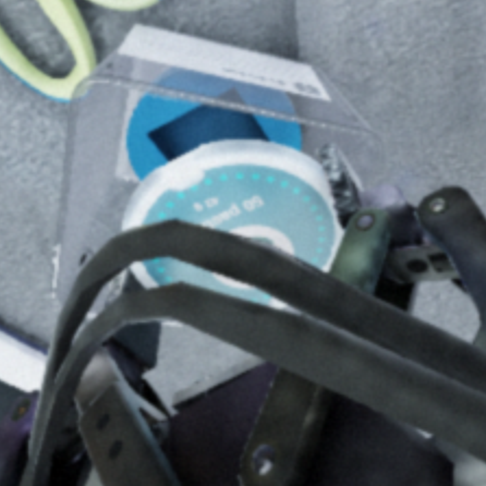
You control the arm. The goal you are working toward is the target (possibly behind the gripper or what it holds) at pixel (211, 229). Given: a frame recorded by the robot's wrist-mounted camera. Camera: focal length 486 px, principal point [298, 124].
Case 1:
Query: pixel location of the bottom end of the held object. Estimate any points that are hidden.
[239, 233]

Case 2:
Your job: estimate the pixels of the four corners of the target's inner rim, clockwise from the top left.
[80, 77], [385, 141], [300, 332], [53, 309]

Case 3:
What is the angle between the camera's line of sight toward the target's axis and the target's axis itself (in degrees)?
41

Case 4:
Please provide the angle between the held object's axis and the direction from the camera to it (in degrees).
42

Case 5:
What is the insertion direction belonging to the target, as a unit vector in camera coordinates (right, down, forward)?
[-0.14, -0.49, 0.86]

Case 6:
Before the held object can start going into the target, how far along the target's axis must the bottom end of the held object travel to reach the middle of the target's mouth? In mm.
1.6 mm

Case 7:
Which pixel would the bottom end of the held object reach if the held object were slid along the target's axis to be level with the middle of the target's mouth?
[239, 230]

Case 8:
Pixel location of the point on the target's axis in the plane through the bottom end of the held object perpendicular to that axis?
[211, 232]

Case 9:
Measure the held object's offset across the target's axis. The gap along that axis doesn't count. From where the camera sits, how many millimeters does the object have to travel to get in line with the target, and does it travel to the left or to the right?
9.5 mm, to the left

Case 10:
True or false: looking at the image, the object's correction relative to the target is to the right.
False

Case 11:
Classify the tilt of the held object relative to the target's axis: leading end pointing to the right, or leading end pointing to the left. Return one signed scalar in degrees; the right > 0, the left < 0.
0
